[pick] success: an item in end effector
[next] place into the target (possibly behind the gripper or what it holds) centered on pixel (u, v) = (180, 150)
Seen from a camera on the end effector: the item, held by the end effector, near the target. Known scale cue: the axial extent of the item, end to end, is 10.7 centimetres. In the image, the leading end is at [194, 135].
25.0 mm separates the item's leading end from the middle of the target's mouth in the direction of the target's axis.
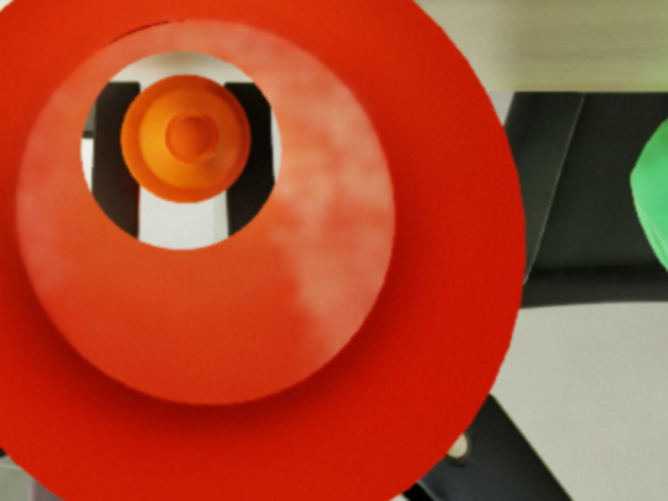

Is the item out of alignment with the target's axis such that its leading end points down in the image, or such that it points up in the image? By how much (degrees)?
Up, 4°

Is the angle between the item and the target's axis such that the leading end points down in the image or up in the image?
Up

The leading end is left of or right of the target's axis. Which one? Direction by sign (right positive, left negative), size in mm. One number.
+2

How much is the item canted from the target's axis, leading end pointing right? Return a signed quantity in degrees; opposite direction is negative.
+1

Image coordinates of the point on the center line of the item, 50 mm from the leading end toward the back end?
[177, 141]

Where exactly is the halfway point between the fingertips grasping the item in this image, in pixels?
[177, 107]

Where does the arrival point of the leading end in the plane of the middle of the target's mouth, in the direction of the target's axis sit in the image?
[214, 156]

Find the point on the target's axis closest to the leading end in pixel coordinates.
[173, 132]

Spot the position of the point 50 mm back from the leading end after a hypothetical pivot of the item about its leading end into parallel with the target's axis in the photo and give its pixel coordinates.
[180, 122]
